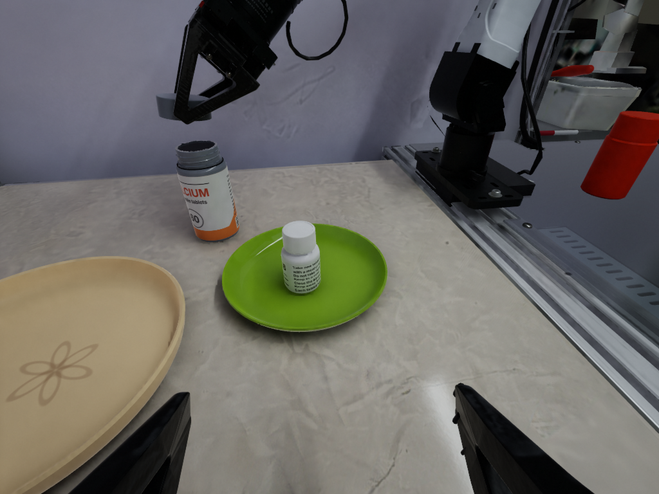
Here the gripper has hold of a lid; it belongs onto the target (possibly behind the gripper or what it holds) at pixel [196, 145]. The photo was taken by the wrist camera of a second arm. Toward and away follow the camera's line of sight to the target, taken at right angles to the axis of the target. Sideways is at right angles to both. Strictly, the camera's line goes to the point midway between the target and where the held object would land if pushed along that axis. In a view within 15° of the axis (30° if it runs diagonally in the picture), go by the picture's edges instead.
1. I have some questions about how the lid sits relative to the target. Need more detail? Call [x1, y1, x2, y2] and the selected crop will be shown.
[130, 100, 230, 200]
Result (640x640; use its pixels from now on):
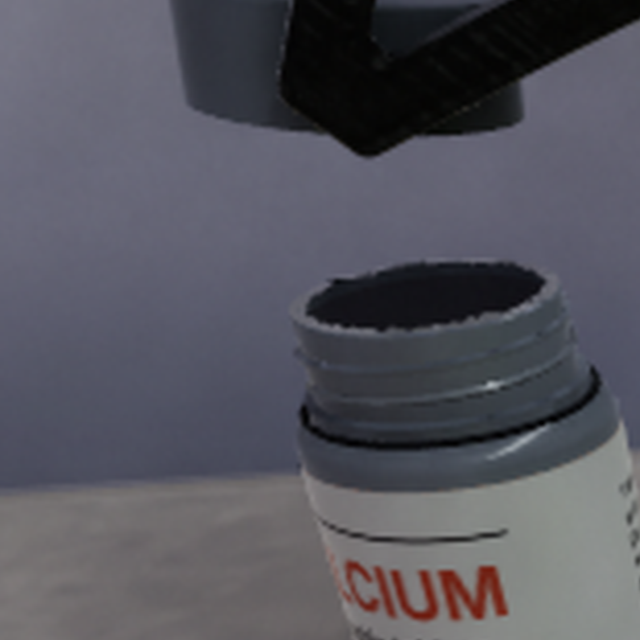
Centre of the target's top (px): (426, 292)
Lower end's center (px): (359, 106)
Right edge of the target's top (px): (560, 276)
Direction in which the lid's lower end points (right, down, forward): [-0.11, 0.85, 0.52]
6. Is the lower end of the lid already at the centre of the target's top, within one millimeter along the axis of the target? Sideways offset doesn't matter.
No
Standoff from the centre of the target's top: 24.7 mm
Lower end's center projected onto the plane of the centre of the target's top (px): (401, 264)
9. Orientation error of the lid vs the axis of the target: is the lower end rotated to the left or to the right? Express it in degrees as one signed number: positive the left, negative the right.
+8
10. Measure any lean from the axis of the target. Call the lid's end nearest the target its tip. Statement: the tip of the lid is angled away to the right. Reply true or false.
false
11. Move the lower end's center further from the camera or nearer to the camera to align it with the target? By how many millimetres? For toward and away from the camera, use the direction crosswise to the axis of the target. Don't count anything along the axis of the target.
Hard to tell from this view: probably between 27.0 mm nearer and 17.0 mm nearer. A closer look or another angle would help.
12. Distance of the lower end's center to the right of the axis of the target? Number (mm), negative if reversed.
-2.6
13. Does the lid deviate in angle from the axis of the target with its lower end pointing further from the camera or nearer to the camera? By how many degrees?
Nearer, 1°
